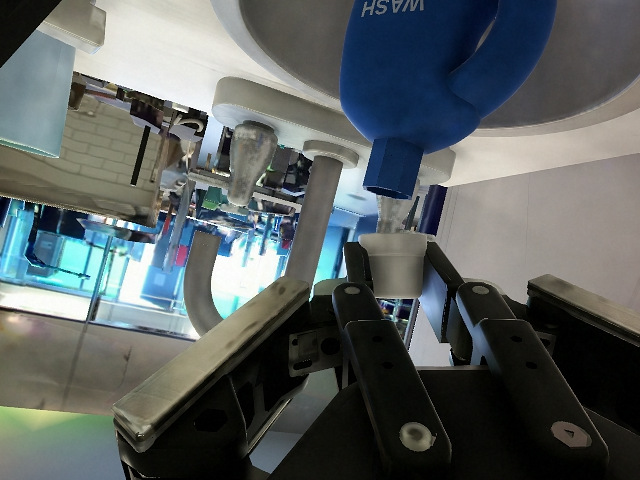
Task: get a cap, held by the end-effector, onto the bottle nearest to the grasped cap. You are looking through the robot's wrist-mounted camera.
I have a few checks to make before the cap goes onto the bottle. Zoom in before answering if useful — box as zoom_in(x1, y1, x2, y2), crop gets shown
zoom_in(320, 160, 520, 360)
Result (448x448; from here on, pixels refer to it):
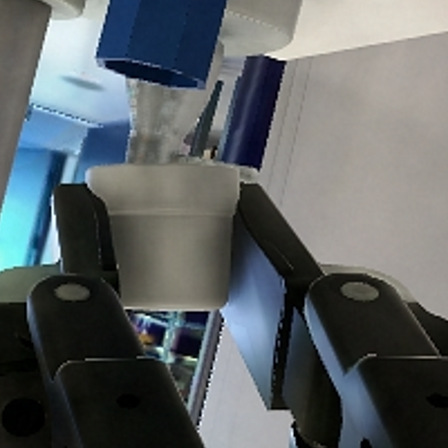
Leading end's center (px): (162, 169)
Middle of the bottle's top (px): (150, 74)
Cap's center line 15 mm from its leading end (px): (161, 258)
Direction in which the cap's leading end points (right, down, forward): [0.01, -1.00, 0.07]
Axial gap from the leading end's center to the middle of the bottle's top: 15.2 mm
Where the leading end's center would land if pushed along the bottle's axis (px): (183, 81)

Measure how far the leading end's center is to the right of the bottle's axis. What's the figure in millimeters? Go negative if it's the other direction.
5.6

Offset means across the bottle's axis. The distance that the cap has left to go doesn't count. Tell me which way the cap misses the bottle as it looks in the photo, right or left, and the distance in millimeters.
Right, 5.6 millimeters

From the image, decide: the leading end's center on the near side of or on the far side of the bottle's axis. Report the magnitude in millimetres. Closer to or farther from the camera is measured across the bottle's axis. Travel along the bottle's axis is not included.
0.4 mm to the near side

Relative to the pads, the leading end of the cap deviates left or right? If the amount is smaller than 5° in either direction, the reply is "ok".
ok

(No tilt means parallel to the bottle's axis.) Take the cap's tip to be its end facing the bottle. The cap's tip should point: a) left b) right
b

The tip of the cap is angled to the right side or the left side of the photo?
It is angled to the left side.
